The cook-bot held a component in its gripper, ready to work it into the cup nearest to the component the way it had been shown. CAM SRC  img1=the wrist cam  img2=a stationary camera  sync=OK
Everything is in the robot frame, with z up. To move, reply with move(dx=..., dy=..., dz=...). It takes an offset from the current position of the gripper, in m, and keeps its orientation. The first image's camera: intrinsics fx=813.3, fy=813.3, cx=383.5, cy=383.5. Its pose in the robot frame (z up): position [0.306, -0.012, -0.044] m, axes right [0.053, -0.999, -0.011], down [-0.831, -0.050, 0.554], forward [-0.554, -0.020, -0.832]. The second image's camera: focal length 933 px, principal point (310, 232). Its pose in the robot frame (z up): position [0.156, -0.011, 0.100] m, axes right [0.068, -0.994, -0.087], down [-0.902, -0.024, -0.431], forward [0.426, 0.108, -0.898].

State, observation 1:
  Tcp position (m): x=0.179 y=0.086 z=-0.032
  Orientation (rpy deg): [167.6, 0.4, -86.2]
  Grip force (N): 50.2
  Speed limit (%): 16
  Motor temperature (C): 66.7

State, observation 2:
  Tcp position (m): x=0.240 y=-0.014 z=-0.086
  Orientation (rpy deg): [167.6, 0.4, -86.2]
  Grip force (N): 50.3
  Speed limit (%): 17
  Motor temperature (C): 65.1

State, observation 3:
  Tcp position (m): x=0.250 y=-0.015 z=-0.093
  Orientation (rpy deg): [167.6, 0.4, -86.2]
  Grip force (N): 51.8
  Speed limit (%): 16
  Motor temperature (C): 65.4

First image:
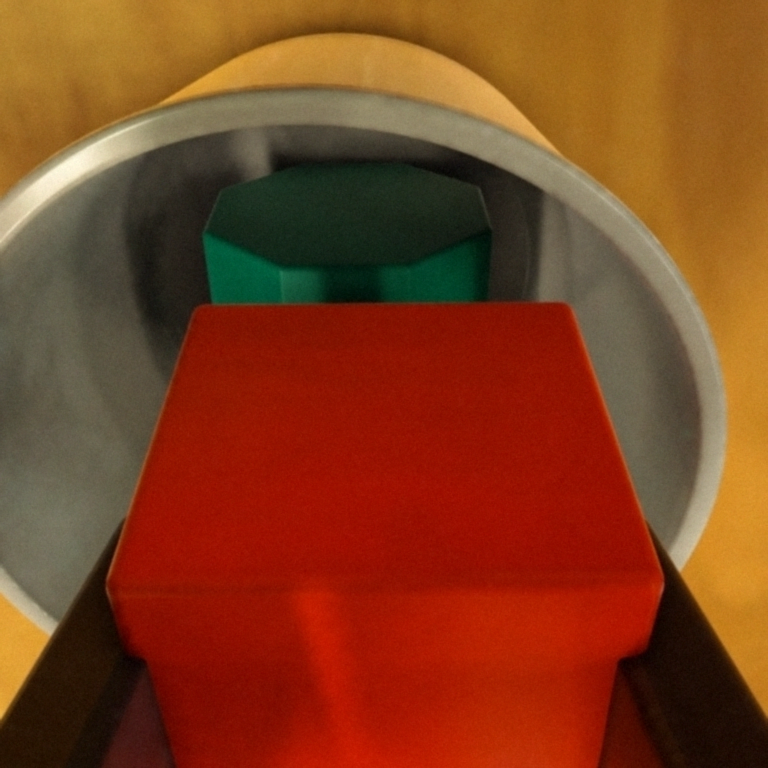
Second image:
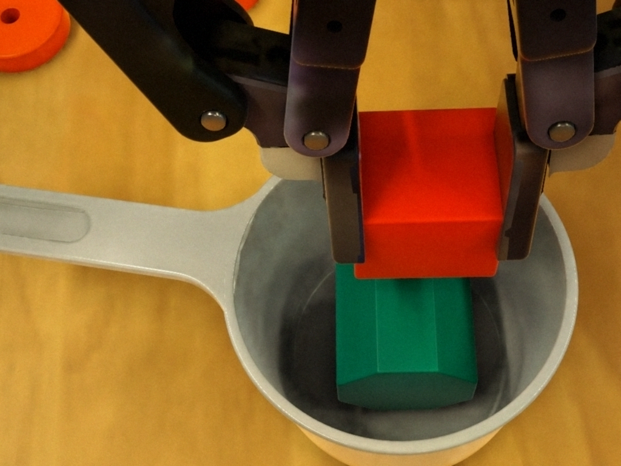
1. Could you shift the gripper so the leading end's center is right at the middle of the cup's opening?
move(dx=-0.012, dy=0.006, dz=-0.003)
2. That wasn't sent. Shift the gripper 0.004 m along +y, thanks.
move(dx=0.000, dy=0.004, dz=0.000)
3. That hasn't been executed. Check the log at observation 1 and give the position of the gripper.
x=0.179 y=0.086 z=-0.032
